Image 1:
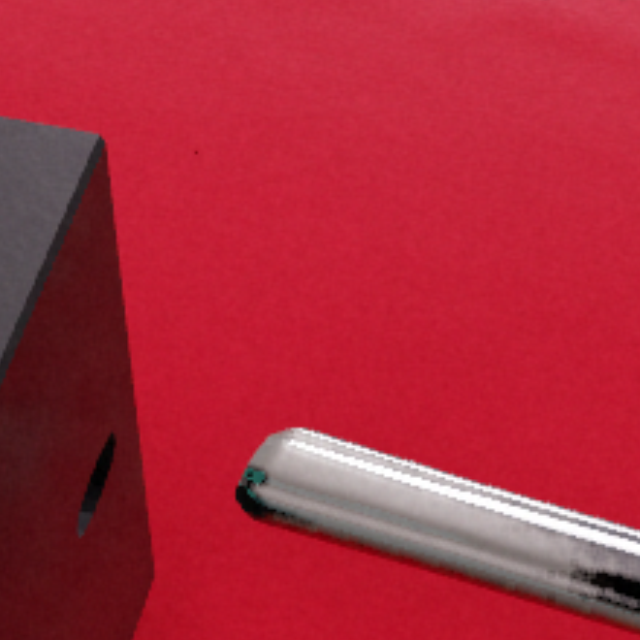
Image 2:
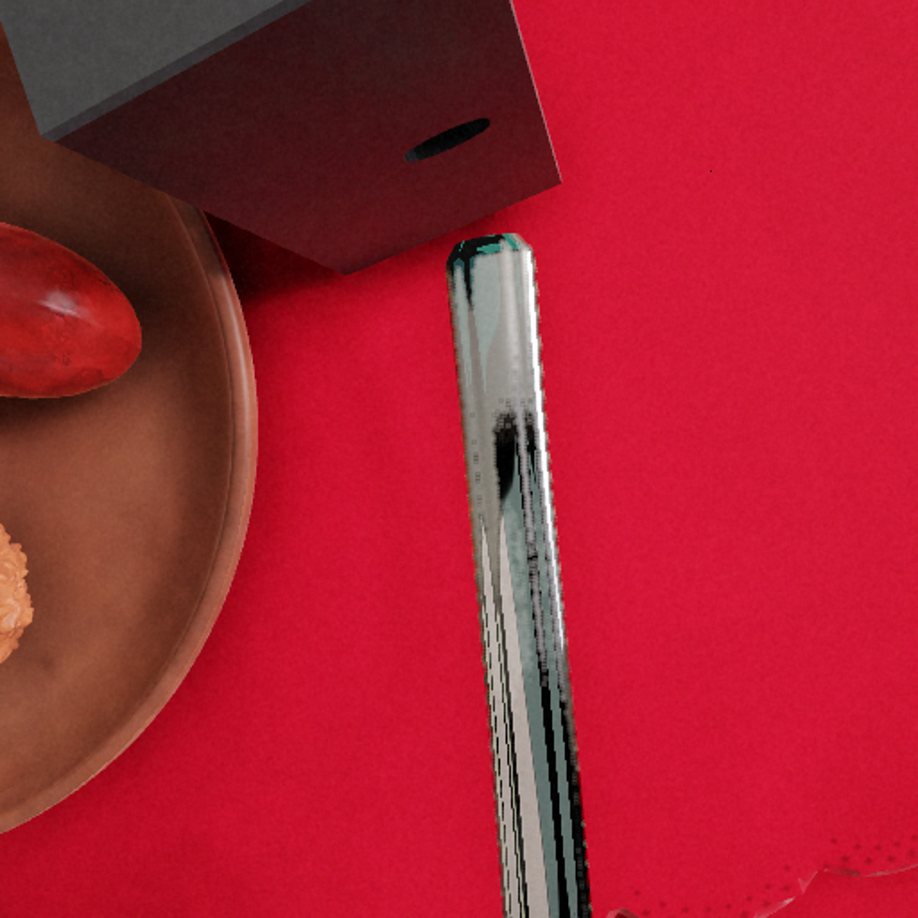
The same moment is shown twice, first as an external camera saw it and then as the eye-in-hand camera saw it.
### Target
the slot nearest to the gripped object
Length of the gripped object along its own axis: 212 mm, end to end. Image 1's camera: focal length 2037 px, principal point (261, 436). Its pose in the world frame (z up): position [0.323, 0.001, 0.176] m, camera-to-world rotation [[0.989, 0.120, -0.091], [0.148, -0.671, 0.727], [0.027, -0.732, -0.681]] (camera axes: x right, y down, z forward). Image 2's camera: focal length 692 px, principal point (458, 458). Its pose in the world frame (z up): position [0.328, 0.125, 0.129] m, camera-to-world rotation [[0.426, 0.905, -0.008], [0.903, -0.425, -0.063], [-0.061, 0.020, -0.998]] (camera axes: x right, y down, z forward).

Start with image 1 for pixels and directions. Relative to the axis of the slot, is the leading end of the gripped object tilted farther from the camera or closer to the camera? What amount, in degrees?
15 degrees farther
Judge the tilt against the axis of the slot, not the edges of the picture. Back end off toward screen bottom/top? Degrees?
Toward screen bottom, 6°
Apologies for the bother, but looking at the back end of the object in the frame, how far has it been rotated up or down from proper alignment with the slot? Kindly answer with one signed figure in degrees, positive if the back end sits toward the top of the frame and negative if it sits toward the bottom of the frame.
-6°
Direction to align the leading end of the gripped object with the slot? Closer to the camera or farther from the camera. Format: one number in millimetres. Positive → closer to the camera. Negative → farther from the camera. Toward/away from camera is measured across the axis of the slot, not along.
-4.2
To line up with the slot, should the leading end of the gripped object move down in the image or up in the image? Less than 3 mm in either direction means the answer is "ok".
Down
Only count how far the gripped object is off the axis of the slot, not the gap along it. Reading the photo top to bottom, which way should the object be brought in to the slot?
Toward the bottom
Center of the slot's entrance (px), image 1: (96, 484)
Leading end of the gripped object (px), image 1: (255, 466)
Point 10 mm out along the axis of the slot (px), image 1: (198, 505)
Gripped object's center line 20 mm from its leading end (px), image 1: (455, 529)
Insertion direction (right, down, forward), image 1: [-0.97, -0.19, 0.17]
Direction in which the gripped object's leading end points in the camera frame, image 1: [-0.87, -0.27, 0.42]
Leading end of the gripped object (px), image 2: (487, 240)
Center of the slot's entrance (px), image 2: (446, 140)
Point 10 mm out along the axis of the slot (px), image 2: (472, 216)
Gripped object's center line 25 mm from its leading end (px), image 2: (503, 454)
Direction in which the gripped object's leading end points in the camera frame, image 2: [-0.07, -0.99, 0.10]
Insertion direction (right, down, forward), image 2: [-0.32, -0.95, 0.00]
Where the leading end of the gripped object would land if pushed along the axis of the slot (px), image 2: (445, 116)
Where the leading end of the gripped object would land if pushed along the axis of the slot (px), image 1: (95, 434)
